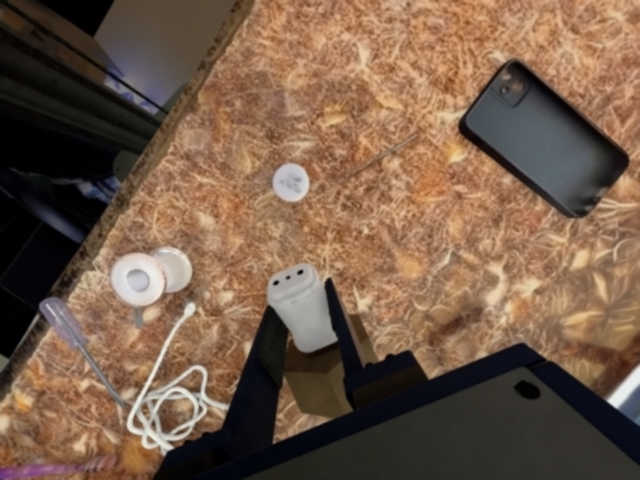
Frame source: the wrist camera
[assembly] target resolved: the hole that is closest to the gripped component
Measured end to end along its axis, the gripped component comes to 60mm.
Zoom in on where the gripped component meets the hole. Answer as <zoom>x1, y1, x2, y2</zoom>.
<zoom>220, 240, 400, 420</zoom>
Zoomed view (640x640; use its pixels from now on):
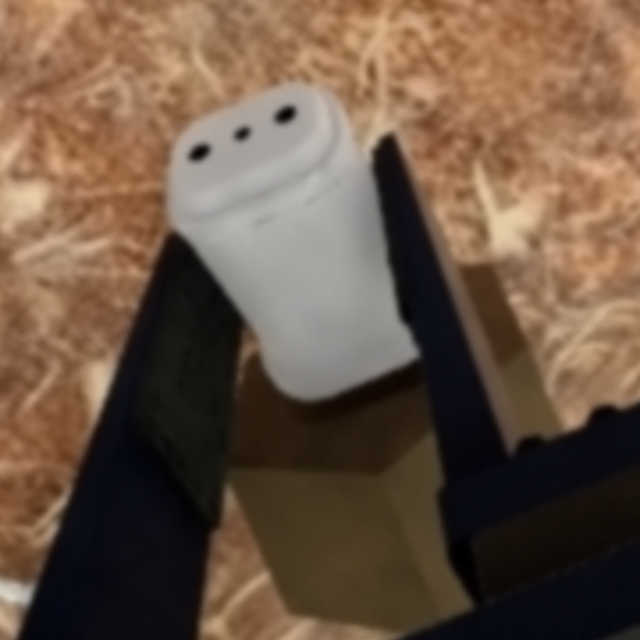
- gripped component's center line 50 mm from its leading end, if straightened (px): (271, 117)

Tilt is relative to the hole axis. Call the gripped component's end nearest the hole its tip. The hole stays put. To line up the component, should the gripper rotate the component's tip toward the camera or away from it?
Rotate the tip 23.9° toward the camera.

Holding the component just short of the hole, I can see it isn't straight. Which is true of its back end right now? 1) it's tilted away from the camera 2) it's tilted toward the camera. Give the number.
2
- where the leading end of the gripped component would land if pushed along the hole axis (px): (370, 352)
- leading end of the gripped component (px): (354, 314)
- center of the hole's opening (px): (370, 352)
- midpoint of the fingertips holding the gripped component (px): (305, 235)
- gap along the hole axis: 10 mm
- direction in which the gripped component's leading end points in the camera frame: [0.36, 0.79, 0.50]

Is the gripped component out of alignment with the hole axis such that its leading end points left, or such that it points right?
right

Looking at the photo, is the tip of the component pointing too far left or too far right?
It's pointing too far right.
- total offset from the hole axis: 0 mm
